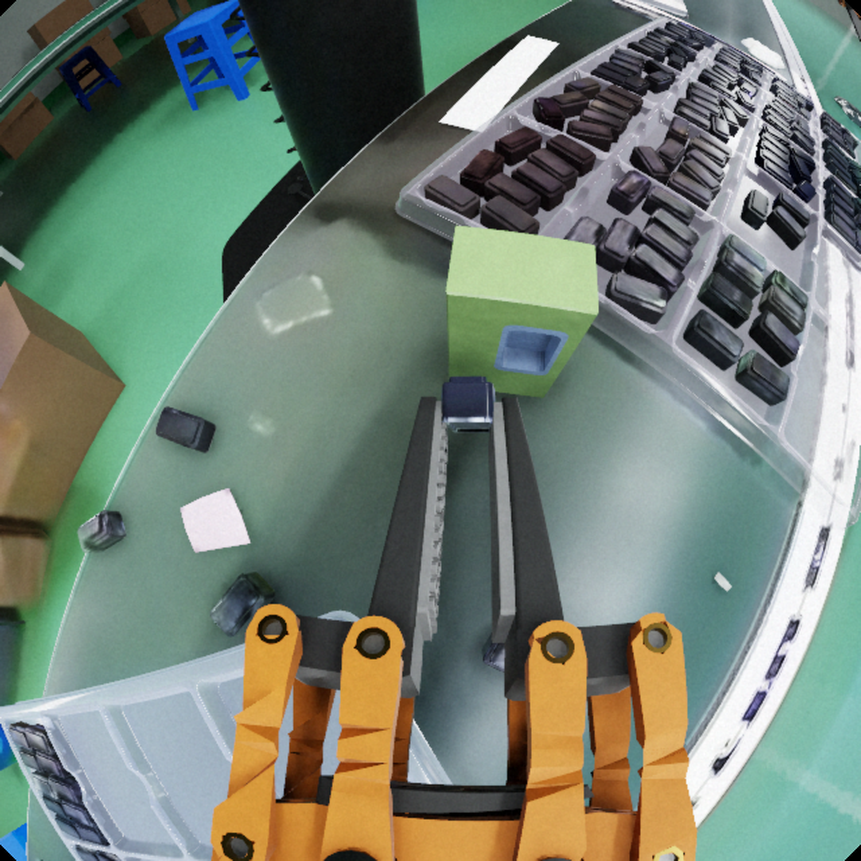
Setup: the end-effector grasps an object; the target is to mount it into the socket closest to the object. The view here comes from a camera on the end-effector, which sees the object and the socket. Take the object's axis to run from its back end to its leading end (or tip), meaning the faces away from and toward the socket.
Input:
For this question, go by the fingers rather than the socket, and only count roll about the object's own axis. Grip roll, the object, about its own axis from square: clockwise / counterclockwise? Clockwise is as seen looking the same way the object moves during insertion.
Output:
Counterclockwise
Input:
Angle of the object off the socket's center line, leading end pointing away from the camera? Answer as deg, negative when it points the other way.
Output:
-7
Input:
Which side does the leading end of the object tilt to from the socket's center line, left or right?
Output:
Left
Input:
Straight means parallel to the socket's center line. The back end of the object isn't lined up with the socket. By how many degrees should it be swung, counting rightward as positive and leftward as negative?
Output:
-6°
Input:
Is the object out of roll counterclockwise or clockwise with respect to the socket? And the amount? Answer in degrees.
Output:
Counterclockwise, 7°
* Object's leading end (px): (471, 385)
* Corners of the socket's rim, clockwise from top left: (508, 329), (562, 336), (543, 372), (498, 366)
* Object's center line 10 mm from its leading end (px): (470, 417)
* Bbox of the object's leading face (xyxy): [448, 375, 490, 393]
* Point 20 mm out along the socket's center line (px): (523, 413)
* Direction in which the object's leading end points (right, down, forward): [0.02, -0.99, 0.11]
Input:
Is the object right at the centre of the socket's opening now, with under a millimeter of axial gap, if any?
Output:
No
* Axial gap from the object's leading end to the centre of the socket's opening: 13.2 mm
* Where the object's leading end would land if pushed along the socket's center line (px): (475, 346)
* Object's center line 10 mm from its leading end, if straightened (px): (467, 416)
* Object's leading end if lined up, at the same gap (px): (525, 391)
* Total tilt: 9°
